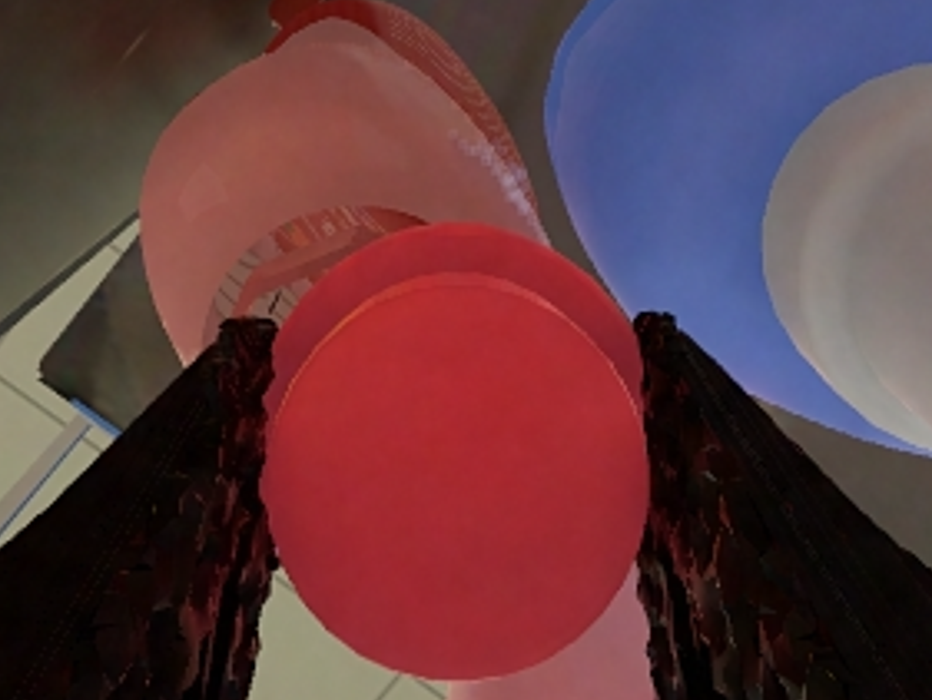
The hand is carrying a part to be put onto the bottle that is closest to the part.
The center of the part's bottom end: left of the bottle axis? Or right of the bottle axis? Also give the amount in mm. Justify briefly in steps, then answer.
Leading end at (455, 410), bottle at (351, 391)
Gap along the axis ≈ 4.8 mm
Pushed straight on, it lands at (455, 390)
Its miss has a component of 102.7 px right
Scale that way ≈ 9.86 px/mm
Offset = 102.7 / 9.86 = 10.4 mm
Final answer: right, 10.4 mm
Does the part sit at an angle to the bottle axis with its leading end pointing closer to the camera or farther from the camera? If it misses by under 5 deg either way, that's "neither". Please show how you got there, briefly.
If it were straight, the part would be seen about 24° from end-on
It's seen about 10° from end-on
Its rear end leans 24 - 10 = 14° closer to the camera, so its leading end points farther from the camera
Final answer: farther
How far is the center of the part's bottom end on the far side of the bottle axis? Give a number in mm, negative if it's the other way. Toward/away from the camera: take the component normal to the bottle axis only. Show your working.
Leading end at (455, 410), bottle at (351, 391)
Gap along the axis ≈ 4.8 mm
Pushed straight on, it lands at (455, 390)
Its miss has a component of 9.7 px closer to the camera
Scale that way ≈ 9.44 px/mm
Offset = 9.7 / 9.44 = 1.0 mm
Final answer: -1.0
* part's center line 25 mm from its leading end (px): (457, 475)
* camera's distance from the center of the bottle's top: 11.1 cm
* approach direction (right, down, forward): [-0.02, -0.12, 0.99]
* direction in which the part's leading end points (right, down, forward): [-0.01, 0.12, 0.99]
